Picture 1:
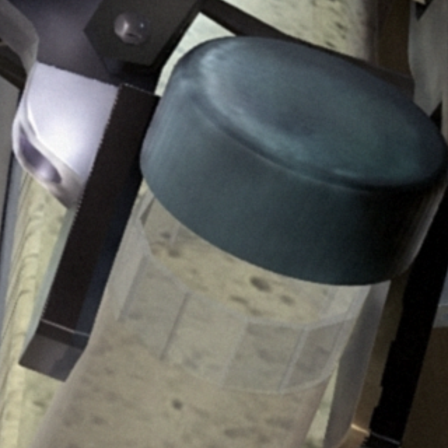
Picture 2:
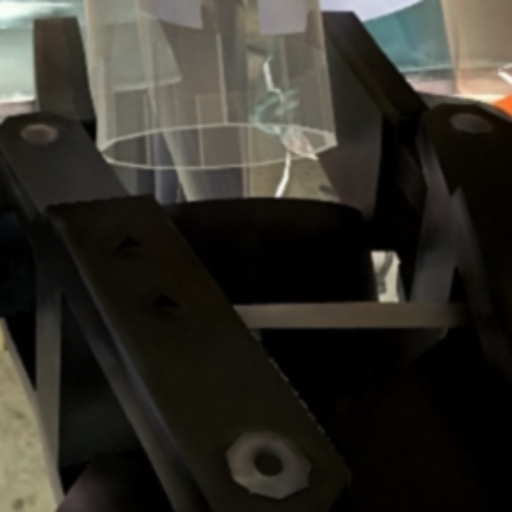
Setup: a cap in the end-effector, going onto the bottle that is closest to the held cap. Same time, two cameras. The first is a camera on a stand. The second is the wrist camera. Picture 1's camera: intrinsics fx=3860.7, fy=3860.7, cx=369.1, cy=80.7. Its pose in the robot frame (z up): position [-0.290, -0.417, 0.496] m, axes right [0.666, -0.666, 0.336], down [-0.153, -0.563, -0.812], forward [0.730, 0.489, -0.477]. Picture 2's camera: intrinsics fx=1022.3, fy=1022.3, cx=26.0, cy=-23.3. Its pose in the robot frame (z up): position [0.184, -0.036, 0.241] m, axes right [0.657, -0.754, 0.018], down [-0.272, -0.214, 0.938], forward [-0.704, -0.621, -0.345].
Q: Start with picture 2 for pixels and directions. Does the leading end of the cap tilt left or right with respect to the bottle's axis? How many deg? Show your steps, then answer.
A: Leading end at (219, 227)
10 mm back along its center line: (226, 298)
If it were straight, that would be at (225, 299)
The difference has a component of 1.4 px right
At about 7.17 px/mm, that's 1.4 / 7.17 = 0.2 mm
Its back end leans asin(0.2 / 10) = 1° that way, so its leading end points left
=> 1° left
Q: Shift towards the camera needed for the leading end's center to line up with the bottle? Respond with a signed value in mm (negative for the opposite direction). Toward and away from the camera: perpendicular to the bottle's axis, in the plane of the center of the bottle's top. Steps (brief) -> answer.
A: Picture 2: leading end at (219, 227), bottle at (212, 148)
Picture 1: leading end at (278, 202), bottle at (250, 250)
Let g be the gap along the axis, d the offset away from picture 2's camera, and s the offset to the right in picture 2
s ≈ 0.0 mm
In picture 2 it looks 11.3 mm out along the axis: 0.98 g + 0.18 d = 11.3
In picture 1 it looks 7.5 mm out along the axis: 0.85 g - 0.5 d + 0.15 s = 7.5
Solving: g = 10.9 mm, d = 3.5 mm
=> 3.5
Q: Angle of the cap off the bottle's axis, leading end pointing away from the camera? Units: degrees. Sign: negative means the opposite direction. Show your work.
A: If it were straight, the cap would be seen about 84° from end-on
It's seen about 80° from end-on
Its back end leans 84 - 80 = 4° towards the camera, so its leading end points away from the camera
=> 4
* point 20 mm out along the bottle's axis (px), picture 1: (297, 135)
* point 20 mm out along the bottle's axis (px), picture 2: (224, 291)
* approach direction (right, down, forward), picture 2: [-0.02, -0.94, 0.34]
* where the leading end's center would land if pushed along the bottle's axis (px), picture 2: (213, 152)
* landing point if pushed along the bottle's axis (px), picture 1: (252, 264)
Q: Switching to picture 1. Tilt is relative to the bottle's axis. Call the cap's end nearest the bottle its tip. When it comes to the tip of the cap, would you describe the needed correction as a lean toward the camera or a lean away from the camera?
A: Away
